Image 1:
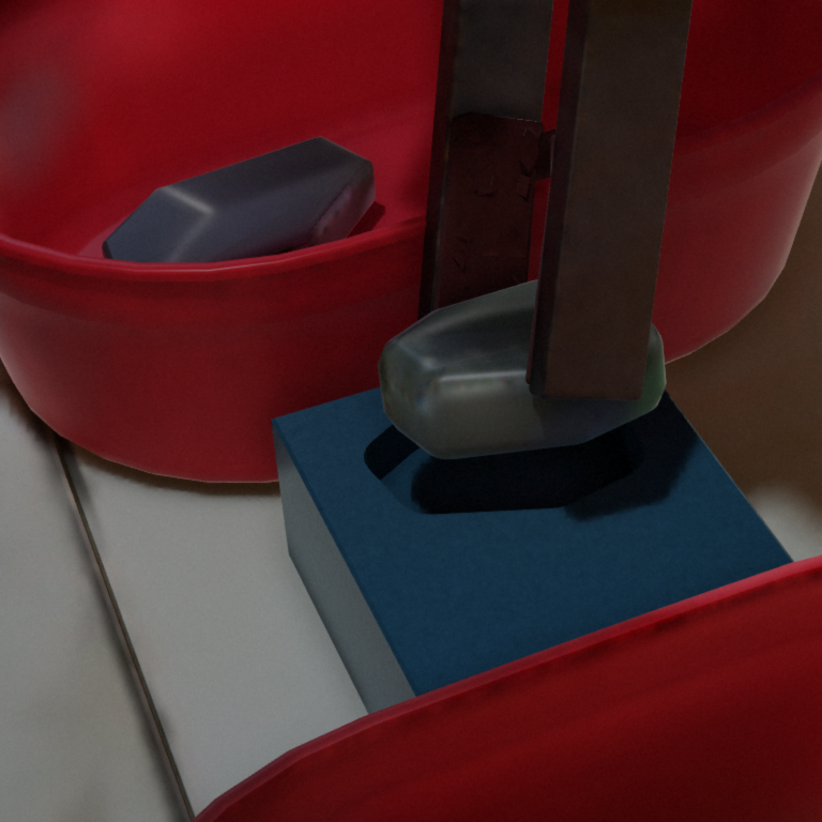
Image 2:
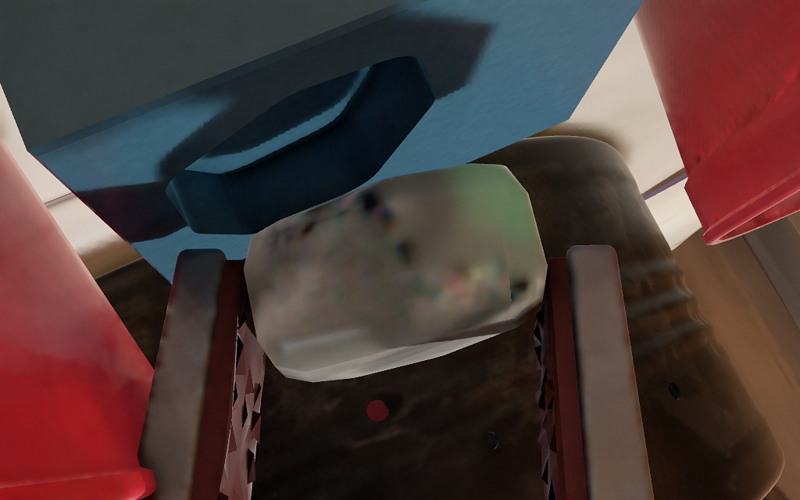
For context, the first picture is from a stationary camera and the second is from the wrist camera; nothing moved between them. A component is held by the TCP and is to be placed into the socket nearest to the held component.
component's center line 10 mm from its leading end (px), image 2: [399, 297]
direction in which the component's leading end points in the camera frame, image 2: [-0.23, -0.96, 0.19]
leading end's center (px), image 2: [381, 218]
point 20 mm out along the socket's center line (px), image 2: [374, 304]
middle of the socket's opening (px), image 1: [503, 449]
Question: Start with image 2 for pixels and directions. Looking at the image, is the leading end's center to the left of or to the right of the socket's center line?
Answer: right
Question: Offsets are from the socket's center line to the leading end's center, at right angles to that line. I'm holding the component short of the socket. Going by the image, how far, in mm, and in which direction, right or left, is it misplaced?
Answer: 5.2 mm, right
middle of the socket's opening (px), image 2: [309, 161]
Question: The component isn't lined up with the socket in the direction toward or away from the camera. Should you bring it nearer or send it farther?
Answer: Farther
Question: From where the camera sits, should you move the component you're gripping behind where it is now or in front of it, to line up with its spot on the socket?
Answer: Behind
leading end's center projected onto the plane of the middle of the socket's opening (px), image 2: [344, 140]
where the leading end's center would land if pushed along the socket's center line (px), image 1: [528, 462]
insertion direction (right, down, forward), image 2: [-0.42, -0.89, 0.18]
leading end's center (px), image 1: [526, 414]
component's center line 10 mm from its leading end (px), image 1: [519, 363]
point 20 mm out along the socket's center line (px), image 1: [499, 361]
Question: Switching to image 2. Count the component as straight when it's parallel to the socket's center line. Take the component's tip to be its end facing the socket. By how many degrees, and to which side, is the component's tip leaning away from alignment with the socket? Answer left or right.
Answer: 12 degrees, right
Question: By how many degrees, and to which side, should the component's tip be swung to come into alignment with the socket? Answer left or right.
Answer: 12 degrees, left
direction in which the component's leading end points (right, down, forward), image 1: [0.14, 0.85, 0.51]
